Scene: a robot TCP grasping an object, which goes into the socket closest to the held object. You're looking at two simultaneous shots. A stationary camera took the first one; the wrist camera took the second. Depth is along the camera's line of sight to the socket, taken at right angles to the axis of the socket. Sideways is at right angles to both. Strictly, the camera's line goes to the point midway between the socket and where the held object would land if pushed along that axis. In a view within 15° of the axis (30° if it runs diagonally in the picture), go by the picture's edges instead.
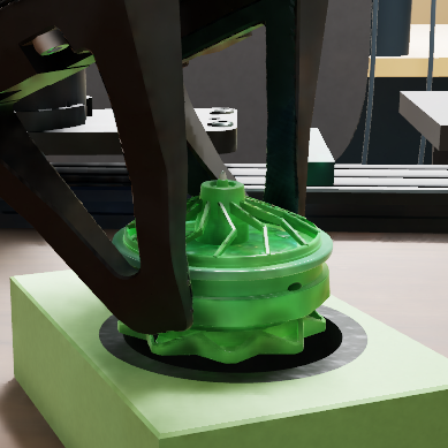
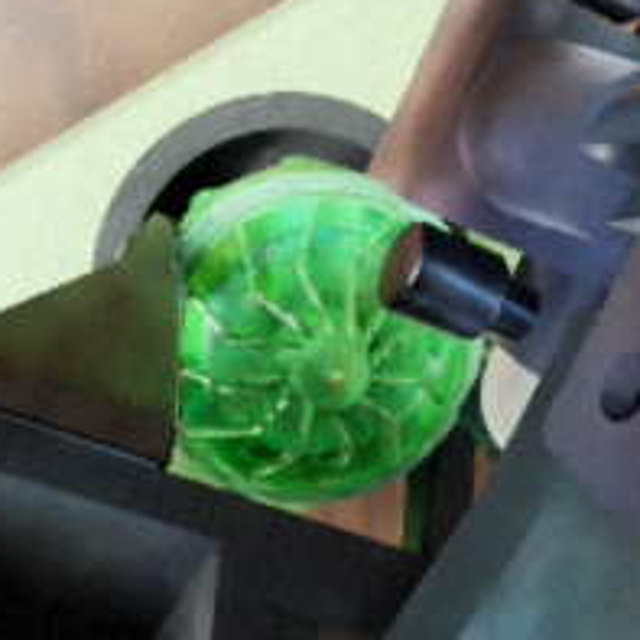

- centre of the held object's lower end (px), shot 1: (220, 324)
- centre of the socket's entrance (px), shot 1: (231, 331)
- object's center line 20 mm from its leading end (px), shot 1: (221, 244)
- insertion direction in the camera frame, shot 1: [0.01, 0.96, 0.28]
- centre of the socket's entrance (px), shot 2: (286, 285)
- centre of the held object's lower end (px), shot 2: (296, 304)
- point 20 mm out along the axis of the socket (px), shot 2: (303, 322)
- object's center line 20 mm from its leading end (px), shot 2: (316, 342)
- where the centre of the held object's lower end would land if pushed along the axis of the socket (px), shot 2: (294, 300)
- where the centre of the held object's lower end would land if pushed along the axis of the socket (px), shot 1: (220, 333)

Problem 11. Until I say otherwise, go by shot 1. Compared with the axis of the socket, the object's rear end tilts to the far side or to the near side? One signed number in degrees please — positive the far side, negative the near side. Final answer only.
-1

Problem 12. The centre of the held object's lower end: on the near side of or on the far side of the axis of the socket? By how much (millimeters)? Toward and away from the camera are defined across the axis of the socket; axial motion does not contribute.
near side, 1.1 mm

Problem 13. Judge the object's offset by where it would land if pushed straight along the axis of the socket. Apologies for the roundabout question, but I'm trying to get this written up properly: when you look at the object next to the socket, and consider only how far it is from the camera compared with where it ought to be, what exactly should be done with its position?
Move it farther from the camera
